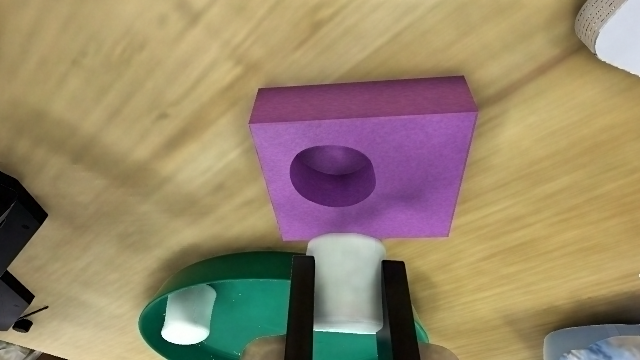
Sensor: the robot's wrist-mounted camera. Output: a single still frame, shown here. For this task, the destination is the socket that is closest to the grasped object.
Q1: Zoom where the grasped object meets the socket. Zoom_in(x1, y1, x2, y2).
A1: zoom_in(170, 50, 480, 360)
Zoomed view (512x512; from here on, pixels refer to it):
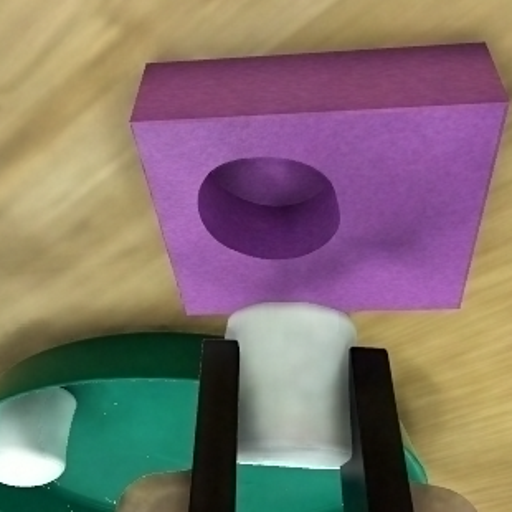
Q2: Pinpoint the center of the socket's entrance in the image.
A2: [267, 212]
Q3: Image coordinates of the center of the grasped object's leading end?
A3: [291, 318]
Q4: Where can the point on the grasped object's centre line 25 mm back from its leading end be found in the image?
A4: [288, 441]
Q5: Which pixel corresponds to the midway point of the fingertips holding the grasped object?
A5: [290, 371]
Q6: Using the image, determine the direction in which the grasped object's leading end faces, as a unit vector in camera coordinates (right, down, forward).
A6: [0.05, -0.89, 0.46]
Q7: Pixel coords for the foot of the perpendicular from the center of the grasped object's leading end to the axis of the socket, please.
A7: [265, 269]
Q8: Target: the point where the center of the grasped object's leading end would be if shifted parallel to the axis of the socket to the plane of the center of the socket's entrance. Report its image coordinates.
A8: [291, 262]
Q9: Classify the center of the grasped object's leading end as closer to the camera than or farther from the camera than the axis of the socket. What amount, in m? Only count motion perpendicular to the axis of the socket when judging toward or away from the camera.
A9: Farther, 0.0165 m
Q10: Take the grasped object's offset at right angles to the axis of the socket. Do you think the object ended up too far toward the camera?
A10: No
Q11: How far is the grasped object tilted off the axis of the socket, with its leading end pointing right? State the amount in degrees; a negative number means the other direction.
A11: 1
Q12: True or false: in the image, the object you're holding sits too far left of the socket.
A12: False
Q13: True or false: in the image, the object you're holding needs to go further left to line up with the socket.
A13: True
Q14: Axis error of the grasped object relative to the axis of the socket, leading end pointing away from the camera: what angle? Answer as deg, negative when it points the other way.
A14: -17
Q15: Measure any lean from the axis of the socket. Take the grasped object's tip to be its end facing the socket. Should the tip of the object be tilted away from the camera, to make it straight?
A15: Yes
